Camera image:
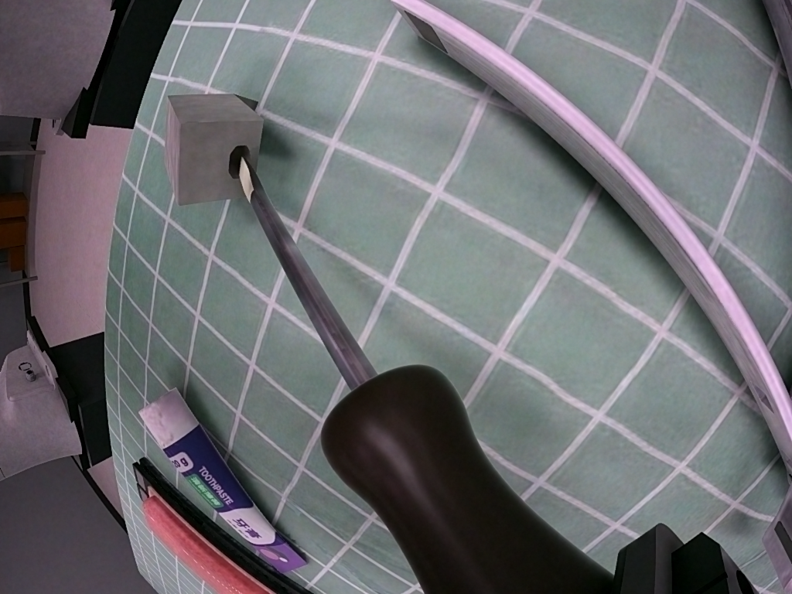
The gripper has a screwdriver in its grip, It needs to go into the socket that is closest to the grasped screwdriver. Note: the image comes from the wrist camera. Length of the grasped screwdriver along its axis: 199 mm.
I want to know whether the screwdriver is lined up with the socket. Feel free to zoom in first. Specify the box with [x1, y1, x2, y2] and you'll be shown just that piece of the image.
[180, 130, 280, 230]
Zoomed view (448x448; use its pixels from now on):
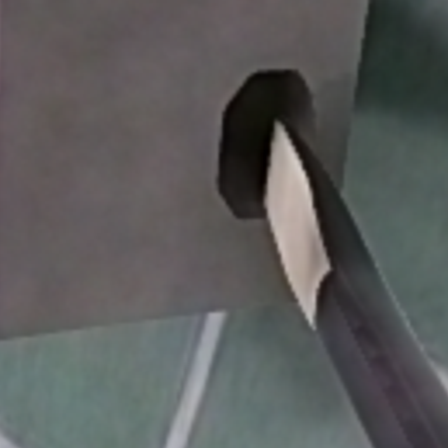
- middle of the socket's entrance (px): [266, 145]
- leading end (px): [275, 162]
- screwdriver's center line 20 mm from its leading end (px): [329, 266]
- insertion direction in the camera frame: [-0.59, -0.64, 0.50]
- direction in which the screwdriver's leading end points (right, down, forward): [-0.52, -0.64, 0.57]
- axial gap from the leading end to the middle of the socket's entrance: 3 mm
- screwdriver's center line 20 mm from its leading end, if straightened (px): [354, 268]
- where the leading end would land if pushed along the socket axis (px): [265, 148]
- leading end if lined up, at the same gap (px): [276, 158]

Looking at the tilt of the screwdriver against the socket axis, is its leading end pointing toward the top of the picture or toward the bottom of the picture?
down

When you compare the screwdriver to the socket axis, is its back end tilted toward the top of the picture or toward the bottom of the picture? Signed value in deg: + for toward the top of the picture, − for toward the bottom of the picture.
3

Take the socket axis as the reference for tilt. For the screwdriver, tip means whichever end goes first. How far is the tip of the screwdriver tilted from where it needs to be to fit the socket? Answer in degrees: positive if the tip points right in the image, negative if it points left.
+5°

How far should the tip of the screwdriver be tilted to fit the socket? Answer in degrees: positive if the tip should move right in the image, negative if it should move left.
-5°
